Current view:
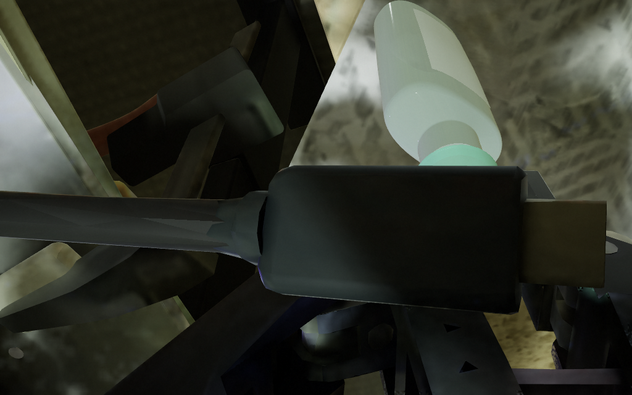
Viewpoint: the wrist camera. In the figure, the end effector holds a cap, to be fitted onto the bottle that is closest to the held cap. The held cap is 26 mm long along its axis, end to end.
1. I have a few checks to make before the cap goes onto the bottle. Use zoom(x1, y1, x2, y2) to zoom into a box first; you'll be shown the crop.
zoom(380, 110, 530, 260)
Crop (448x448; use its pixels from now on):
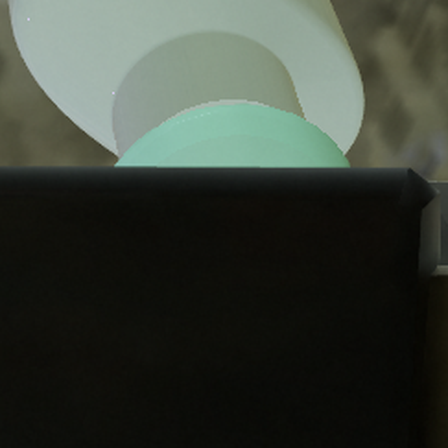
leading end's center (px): (225, 213)
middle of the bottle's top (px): (223, 183)
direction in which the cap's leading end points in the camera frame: [0.01, -0.57, 0.82]
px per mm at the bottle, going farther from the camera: 9.2
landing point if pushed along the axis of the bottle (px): (210, 159)
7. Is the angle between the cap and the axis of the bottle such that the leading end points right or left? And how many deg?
left, 0.1°
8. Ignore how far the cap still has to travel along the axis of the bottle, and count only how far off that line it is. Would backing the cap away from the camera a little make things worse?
No
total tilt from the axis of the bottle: 1.3°
